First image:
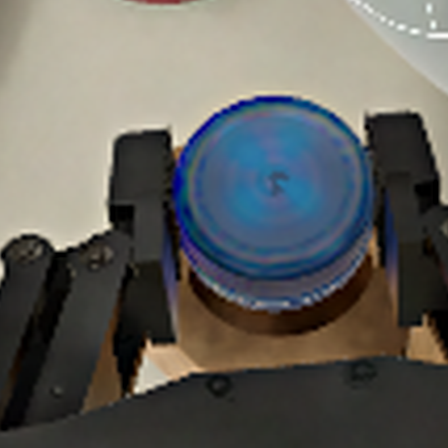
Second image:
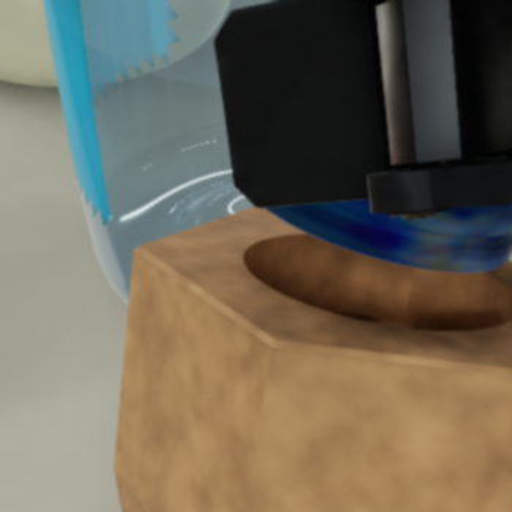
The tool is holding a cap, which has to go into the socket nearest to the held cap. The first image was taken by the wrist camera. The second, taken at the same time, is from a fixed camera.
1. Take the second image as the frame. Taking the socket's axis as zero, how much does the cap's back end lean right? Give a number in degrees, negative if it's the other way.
6
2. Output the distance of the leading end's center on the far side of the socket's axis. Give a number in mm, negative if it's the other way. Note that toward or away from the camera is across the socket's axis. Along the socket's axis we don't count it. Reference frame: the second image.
1
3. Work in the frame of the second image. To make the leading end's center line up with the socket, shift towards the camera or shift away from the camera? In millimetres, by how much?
1 mm towards
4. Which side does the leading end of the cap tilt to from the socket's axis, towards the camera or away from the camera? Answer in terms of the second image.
Away
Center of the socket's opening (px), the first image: (279, 248)
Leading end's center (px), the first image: (275, 220)
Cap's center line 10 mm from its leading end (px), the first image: (274, 198)
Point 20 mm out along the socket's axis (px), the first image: (275, 192)
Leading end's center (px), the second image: (378, 215)
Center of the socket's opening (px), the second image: (382, 278)
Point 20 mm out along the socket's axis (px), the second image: (417, 101)
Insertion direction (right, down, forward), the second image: [-0.17, 0.88, 0.45]
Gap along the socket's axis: 7 mm
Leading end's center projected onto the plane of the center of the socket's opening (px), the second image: (367, 273)
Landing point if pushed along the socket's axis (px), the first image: (276, 238)
